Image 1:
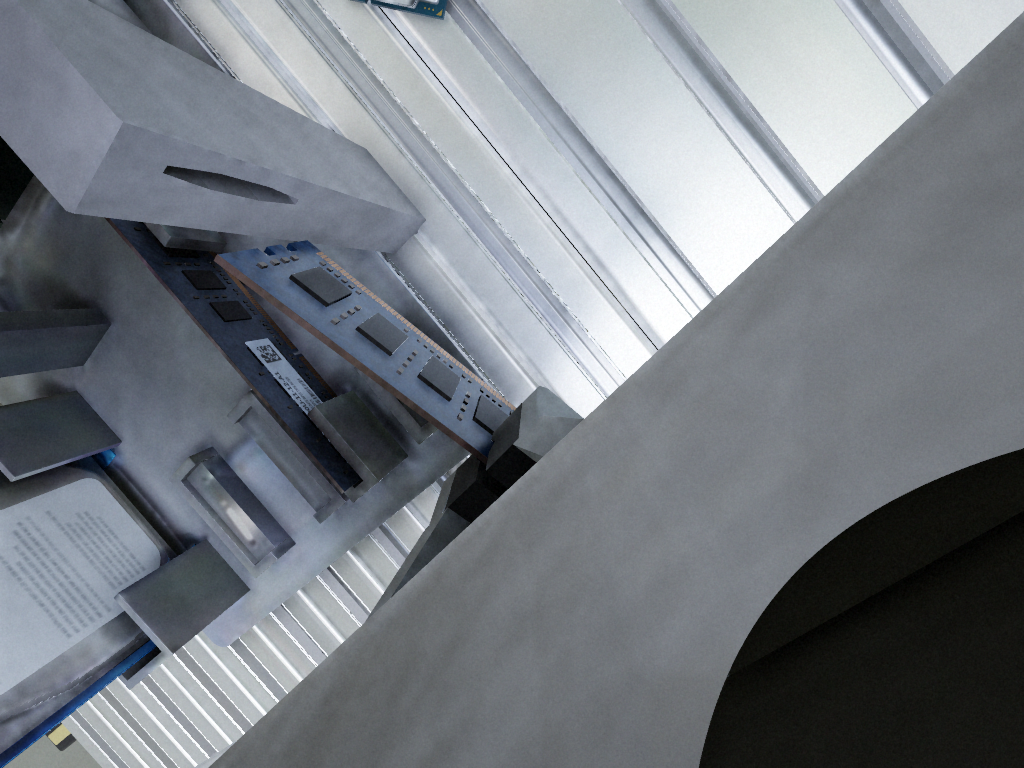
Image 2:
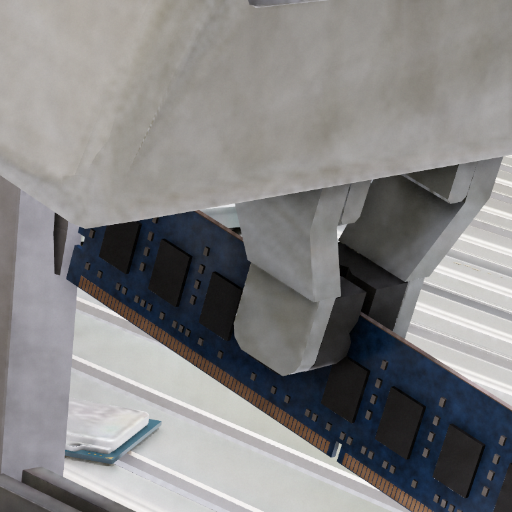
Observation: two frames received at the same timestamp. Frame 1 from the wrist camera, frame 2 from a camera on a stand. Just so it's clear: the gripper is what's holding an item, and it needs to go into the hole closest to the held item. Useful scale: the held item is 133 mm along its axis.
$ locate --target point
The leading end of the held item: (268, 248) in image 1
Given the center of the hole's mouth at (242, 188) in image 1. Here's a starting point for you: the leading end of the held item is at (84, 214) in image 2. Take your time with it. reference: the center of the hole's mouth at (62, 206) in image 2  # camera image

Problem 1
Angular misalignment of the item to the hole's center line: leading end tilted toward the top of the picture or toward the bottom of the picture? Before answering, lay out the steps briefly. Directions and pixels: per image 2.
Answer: Leading end at (84, 214)
50 mm back along its center line: (252, 324)
If it were straight, that would be at (242, 272)
The difference has a component of 45.8 px toward the bottom of the picture
At about 5.07 px/mm, that's 45.8 / 5.07 = 9.0 mm
Its tail end leans asin(9.0 / 50) = 10° that way, so its leading end points toward the top of the picture
Final answer: up
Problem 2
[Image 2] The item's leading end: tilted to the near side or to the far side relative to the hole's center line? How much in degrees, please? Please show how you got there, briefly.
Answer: Leading end at (84, 214)
50 mm back along its center line: (252, 324)
If it were straight, that would be at (242, 272)
The difference has a component of 32.9 px to the far side
At about 3.6 px/mm, that's 32.9 / 3.6 = 9.1 mm
Its tail end leans asin(9.1 / 50) = 10° that way, so its leading end points to the near side
Final answer: near side, 10°
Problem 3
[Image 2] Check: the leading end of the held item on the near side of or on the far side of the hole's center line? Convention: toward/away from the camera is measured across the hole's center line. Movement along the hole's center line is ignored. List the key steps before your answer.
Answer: Image 2: leading end at (84, 214), hole at (62, 206)
Image 1: leading end at (268, 248), hole at (242, 188)
Let g be the gap along the axis, d the offset away from image 2's camera, and s the offset downward in image 2
s ≈ 0.1 mm
In image 2 it looks 4.9 mm out along the axis: 0.65 g + 0.76 d = 4.9
In image 1 it looks 10.3 mm out along the axis: 0.82 g - 0.08 d + 0.57 s = 10.3
Solving: g = 12.1 mm, d = -3.9 mm
Final answer: near side
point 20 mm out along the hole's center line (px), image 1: (309, 266)
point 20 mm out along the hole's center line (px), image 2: (121, 227)
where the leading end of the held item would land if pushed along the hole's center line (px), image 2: (48, 202)
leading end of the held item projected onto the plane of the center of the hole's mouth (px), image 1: (227, 201)
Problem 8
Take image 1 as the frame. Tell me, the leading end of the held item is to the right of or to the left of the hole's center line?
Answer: left
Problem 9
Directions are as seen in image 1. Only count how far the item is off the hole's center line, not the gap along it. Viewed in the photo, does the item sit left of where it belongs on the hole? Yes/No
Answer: Yes
